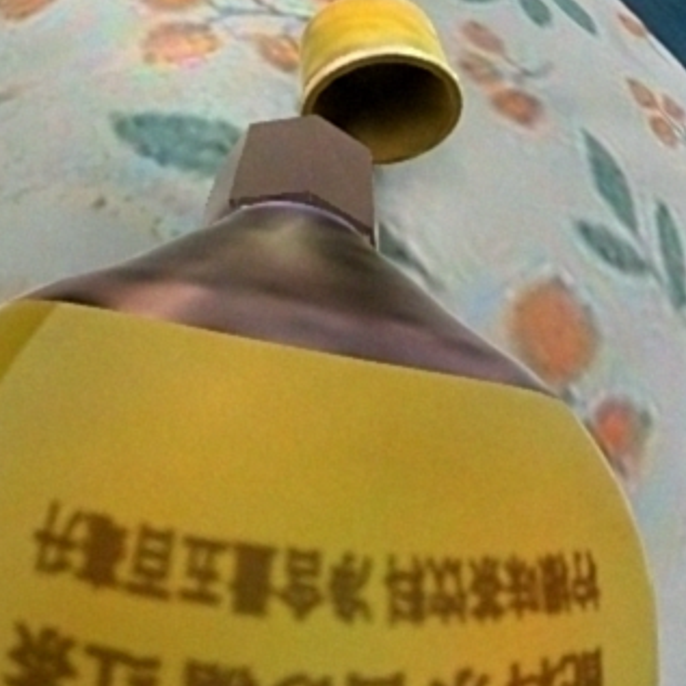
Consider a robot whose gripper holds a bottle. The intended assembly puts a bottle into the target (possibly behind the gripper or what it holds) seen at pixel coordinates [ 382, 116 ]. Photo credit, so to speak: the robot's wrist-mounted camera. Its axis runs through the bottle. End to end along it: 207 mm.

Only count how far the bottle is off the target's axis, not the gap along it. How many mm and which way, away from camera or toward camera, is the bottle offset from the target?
6 mm toward the camera.
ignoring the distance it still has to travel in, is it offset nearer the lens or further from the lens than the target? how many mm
nearer the lens, 6 mm
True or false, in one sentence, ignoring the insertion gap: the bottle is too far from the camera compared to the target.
False, it is not too far from the camera.
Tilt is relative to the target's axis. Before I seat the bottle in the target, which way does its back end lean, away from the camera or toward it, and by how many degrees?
Toward the camera, by 17.5 degrees.
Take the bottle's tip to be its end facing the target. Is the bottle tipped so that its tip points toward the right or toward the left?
Its tip points toward the right.
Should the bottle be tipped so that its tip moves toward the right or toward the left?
Its tip should move toward the left.
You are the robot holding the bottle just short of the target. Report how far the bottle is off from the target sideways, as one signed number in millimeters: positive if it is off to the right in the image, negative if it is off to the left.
-17 mm
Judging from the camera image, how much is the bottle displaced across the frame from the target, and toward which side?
17 mm toward the left
